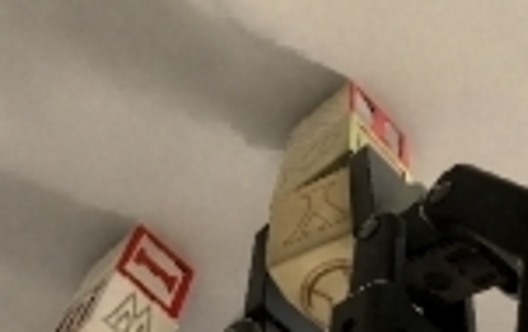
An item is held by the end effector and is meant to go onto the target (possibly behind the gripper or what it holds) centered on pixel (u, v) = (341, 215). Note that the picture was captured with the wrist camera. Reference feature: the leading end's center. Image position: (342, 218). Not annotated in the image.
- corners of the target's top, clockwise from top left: (267, 210), (348, 147), (417, 221), (335, 280)
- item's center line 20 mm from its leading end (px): (345, 263)
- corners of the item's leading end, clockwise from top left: (270, 199), (367, 155), (412, 237), (319, 277)
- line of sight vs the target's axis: 30 degrees
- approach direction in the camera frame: [0.08, -0.29, 0.95]
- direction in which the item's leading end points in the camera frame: [0.01, -0.34, 0.94]
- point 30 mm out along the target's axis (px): (337, 278)
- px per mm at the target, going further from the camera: 3.1
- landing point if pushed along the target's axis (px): (342, 214)
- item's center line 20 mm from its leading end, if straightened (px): (339, 259)

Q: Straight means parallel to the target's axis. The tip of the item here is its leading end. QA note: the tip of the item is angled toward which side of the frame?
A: Left

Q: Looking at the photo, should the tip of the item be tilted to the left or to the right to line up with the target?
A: To the right.

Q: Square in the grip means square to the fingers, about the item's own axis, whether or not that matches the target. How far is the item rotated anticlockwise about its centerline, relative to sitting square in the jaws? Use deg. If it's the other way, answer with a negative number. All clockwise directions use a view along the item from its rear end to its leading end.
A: -16

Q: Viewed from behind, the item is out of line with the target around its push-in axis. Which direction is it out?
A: Clockwise

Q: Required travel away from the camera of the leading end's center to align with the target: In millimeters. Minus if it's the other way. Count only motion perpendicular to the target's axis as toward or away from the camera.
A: 0.4

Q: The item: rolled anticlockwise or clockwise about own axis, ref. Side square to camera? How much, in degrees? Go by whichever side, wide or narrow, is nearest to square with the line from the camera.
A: 23 degrees anticlockwise
